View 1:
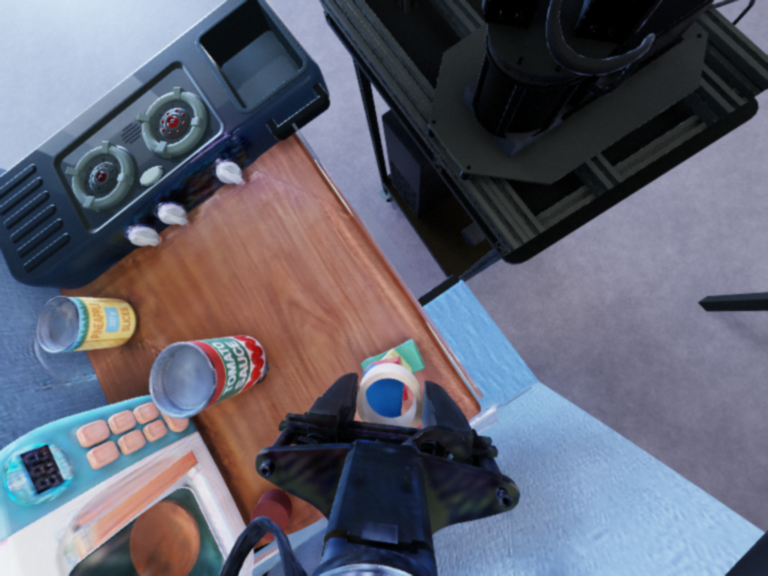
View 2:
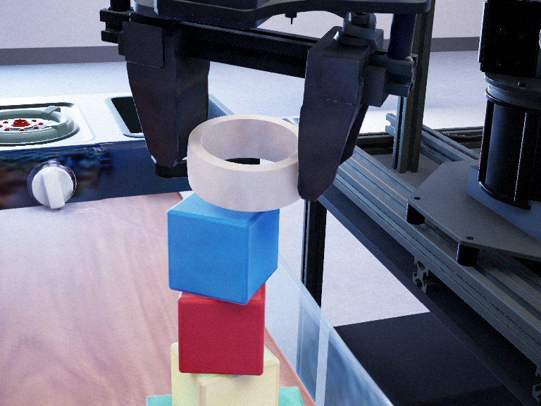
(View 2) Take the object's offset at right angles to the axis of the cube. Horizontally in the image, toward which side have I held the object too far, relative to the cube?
The right.
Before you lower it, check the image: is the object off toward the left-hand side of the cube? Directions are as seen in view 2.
No
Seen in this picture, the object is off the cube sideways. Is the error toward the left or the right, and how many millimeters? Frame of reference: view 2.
Toward the right, 7.6 mm
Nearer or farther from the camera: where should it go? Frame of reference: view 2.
nearer
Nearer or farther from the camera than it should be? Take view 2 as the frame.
farther
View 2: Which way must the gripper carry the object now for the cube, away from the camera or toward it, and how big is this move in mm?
Toward the camera, 2.4 mm.
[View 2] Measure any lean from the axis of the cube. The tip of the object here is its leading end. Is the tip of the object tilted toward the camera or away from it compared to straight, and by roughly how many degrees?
Away from the camera, 10°
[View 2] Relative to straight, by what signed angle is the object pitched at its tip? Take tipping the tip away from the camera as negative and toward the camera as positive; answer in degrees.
-10°
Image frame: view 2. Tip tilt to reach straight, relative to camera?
10° toward the camera.
